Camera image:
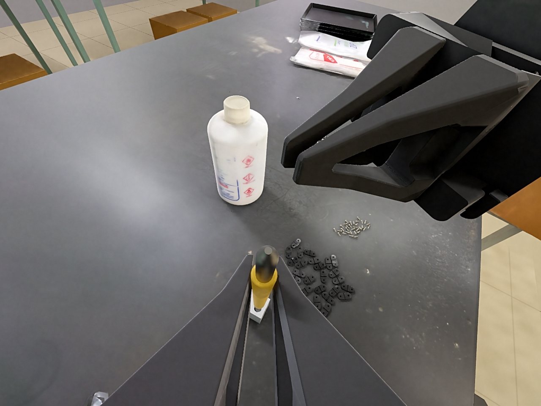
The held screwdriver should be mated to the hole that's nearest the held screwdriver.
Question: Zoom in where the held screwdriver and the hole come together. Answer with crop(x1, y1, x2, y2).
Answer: crop(230, 280, 330, 380)
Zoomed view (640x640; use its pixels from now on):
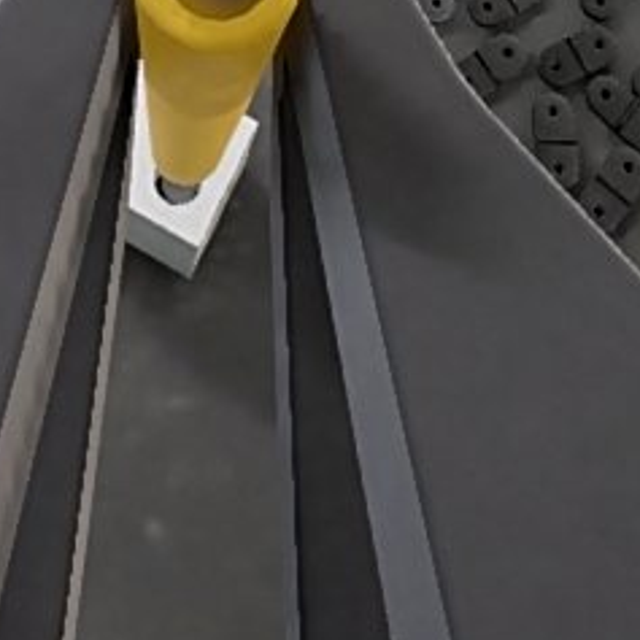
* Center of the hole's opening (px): [178, 178]
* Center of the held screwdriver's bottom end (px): [180, 185]
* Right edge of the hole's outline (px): [203, 178]
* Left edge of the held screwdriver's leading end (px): [163, 185]
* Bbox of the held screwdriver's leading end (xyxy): [163, 167, 197, 204]
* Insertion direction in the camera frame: [-0.08, 0.59, 0.80]
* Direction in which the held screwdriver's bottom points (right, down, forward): [-0.06, 0.48, 0.88]
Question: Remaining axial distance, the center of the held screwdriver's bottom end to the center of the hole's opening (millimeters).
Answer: Can't tell exactly when looking along the axis: probably 9 to 44 mm. A side view would settle it.
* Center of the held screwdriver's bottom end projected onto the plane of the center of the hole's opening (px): [175, 212]
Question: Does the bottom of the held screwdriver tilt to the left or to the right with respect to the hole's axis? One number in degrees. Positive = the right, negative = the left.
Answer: 1
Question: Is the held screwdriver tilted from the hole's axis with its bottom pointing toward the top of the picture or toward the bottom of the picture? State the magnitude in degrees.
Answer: 8° up
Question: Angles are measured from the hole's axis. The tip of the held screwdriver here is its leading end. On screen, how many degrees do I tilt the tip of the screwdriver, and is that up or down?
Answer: 8°, down
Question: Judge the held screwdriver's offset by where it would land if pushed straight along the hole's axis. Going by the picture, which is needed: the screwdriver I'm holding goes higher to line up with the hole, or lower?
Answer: higher
